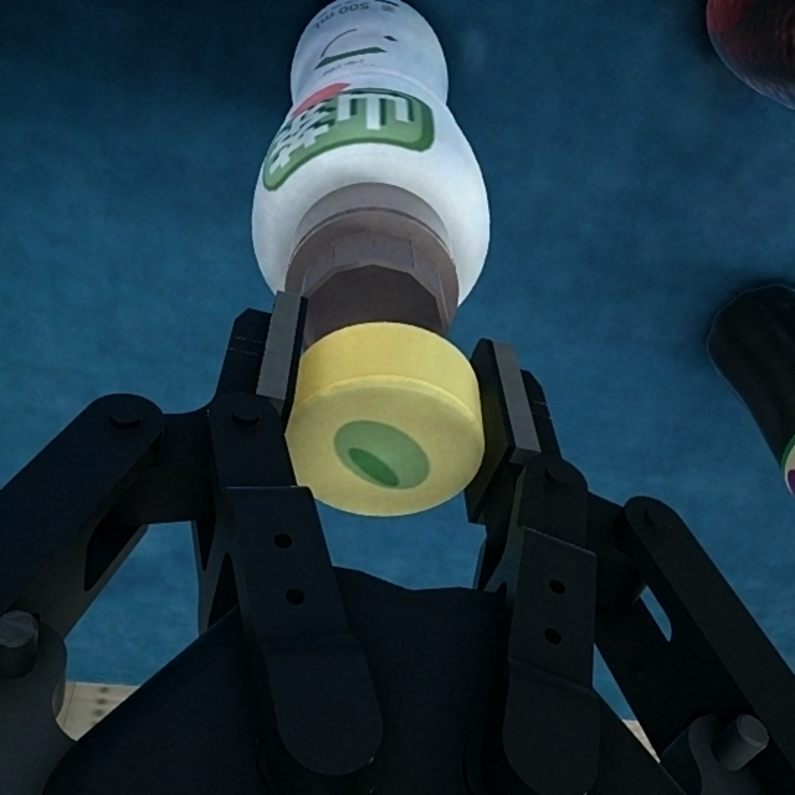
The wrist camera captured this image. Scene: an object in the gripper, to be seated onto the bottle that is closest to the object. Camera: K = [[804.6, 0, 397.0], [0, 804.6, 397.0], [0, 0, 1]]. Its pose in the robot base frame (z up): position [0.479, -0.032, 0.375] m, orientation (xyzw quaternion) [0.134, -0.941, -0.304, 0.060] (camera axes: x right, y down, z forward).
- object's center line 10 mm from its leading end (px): (383, 427)
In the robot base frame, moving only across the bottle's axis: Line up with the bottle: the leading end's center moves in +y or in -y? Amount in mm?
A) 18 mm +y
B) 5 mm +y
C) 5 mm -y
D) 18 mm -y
C
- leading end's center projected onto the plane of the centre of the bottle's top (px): (382, 350)
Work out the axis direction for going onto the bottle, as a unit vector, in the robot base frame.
[0.00, 0.00, -1.00]
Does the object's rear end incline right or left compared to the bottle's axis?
left
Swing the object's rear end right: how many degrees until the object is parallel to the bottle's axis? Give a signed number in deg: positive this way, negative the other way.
2
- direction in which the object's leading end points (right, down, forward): [0.00, -0.69, 0.72]
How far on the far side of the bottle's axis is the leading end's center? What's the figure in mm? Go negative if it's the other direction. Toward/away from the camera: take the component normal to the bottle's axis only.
6
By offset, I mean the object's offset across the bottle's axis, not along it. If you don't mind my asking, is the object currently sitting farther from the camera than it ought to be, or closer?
farther
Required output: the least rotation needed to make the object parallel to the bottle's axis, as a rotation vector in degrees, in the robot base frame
[8, 1, 0]
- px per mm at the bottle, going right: 4.5
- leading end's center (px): (383, 393)
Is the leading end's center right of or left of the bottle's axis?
right
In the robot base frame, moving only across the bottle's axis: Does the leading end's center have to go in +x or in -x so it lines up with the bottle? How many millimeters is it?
4 mm +x
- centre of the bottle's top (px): (372, 328)
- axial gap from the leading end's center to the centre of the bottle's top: 17 mm
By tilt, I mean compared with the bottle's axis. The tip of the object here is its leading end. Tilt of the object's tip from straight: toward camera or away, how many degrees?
Toward, 8°
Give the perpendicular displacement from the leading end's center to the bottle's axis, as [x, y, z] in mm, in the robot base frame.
[3.9, -5.2, 0.0]
